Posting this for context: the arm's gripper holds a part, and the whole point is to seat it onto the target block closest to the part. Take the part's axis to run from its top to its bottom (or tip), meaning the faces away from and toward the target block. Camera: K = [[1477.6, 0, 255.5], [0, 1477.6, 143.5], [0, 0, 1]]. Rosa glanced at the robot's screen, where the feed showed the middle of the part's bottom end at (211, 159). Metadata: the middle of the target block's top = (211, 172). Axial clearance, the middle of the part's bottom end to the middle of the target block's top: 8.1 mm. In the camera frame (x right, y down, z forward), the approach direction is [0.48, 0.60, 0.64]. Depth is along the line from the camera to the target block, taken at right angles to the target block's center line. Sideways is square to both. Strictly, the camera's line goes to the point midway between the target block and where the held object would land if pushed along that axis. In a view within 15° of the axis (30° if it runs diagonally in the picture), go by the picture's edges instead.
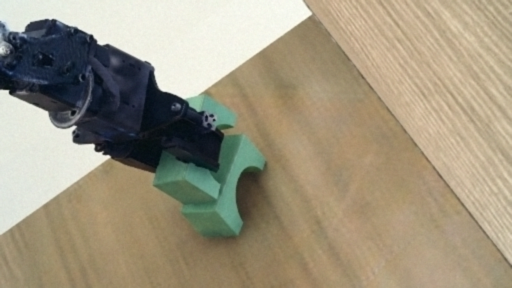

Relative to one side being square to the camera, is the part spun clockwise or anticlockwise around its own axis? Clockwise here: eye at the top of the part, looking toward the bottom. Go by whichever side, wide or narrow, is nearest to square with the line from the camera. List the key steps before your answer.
Across its bottom, its midline runs from (200, 202) to (221, 118)
Square to the camera, that would run from (186, 200) to (236, 119)
So it's rolled about 29° anticlockwise
Answer: Anticlockwise
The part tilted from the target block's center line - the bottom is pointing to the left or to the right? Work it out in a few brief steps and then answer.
Bottom at (211, 159)
10 mm back along its center line: (200, 153)
If it were straight, that would be at (203, 150)
The difference has a component of 3.8 px to the left
At about 1.57 px/mm, that's 3.8 / 1.57 = 2.4 mm
Its top leans asin(2.4 / 10) = 14° that way, so its bottom points to the right
Answer: Right
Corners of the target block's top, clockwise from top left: (208, 135), (244, 132), (215, 210), (178, 212)
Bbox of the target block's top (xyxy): [178, 132, 244, 212]
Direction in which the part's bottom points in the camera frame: [0.67, 0.43, 0.61]
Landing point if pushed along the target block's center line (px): (217, 167)
